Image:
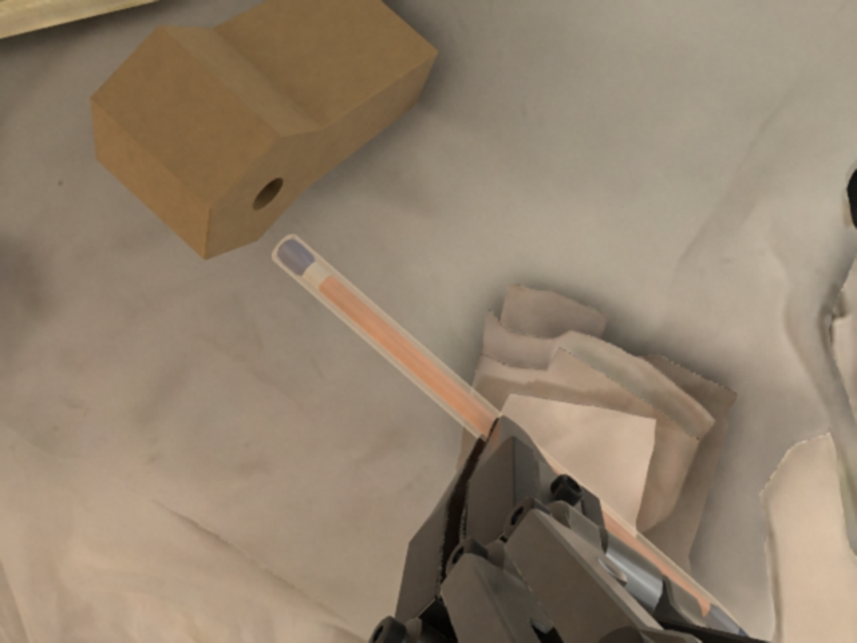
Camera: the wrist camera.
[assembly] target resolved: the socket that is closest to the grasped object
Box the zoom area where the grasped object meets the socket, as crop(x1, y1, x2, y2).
crop(180, 130, 420, 370)
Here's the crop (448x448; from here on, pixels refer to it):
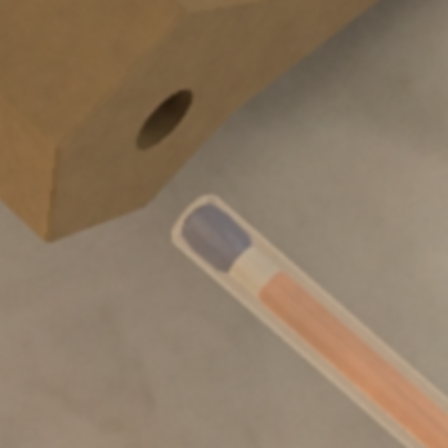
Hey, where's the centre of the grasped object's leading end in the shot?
[190, 215]
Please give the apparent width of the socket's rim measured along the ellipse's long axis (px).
79 px
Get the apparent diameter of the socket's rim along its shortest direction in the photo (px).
27 px
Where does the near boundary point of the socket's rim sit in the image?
[154, 109]
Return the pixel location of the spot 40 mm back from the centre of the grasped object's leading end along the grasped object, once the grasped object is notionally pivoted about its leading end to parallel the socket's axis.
[428, 436]
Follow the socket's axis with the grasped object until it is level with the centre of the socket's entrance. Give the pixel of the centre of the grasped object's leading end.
[125, 155]
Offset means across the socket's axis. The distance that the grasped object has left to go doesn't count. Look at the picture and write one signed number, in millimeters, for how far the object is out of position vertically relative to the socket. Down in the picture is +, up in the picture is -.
+6.5 mm
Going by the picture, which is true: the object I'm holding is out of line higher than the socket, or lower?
lower
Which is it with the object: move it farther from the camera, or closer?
Move it farther from the camera, 1.6 mm.
